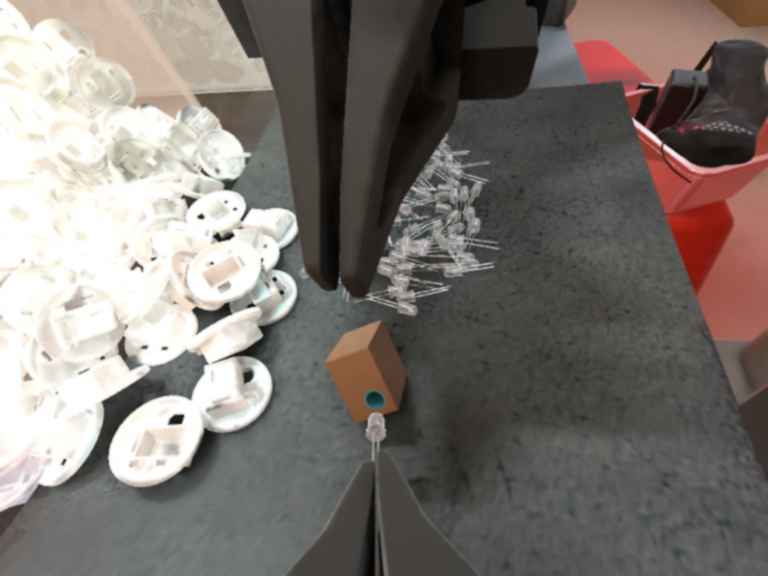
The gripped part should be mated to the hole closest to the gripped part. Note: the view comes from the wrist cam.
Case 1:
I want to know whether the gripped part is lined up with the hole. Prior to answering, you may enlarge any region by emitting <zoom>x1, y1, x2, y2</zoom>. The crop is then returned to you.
<zoom>280, 320, 440, 480</zoom>
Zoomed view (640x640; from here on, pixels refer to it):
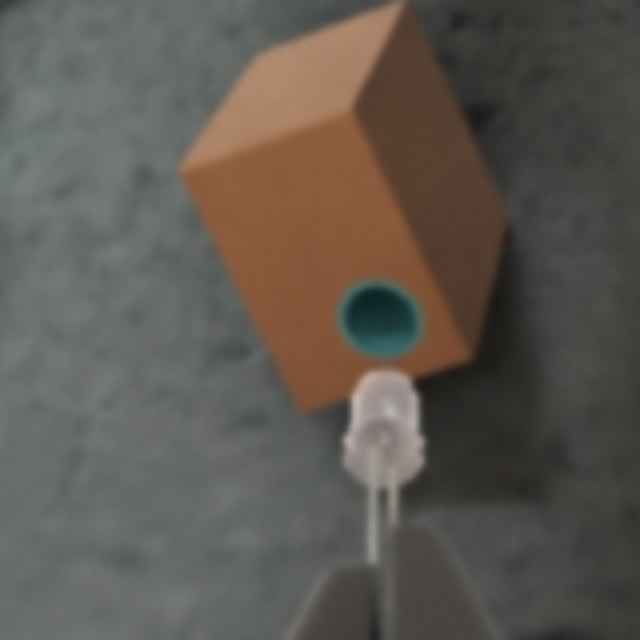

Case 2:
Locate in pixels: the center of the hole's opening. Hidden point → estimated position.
[380, 320]

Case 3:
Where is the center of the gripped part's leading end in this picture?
[386, 385]

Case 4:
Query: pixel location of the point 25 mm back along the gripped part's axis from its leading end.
[376, 619]

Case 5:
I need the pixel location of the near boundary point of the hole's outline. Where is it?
[390, 289]

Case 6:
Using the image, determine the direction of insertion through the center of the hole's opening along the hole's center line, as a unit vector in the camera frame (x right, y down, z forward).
[0.17, -0.26, 0.95]

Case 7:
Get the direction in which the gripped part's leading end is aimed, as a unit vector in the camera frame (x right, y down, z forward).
[0.01, -0.28, 0.96]

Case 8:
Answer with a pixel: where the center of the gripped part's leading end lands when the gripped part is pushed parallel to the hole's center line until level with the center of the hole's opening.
[417, 290]

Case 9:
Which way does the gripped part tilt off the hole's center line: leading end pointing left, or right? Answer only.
Left

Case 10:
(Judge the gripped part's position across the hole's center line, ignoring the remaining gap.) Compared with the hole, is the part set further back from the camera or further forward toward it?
Further forward

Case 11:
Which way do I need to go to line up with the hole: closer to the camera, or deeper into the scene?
Deeper into the scene.

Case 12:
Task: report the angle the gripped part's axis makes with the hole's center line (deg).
9°
